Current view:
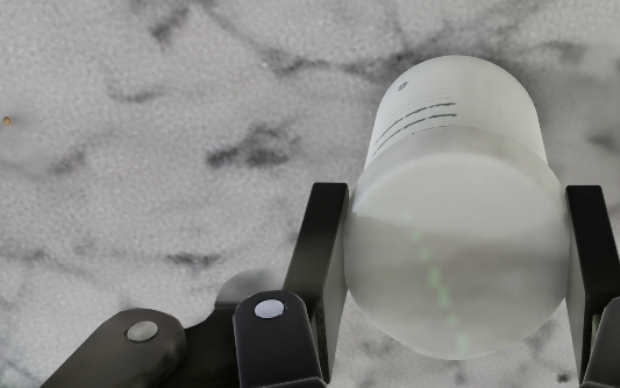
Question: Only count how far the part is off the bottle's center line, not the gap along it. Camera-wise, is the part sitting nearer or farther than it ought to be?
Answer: nearer
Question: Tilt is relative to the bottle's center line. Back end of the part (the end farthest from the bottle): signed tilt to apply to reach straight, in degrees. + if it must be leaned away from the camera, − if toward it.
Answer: -1.5°
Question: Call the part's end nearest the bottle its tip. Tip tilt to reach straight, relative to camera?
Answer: 1.5° away from the camera.
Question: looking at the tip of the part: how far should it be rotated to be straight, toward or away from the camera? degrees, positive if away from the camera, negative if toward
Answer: +1.5°
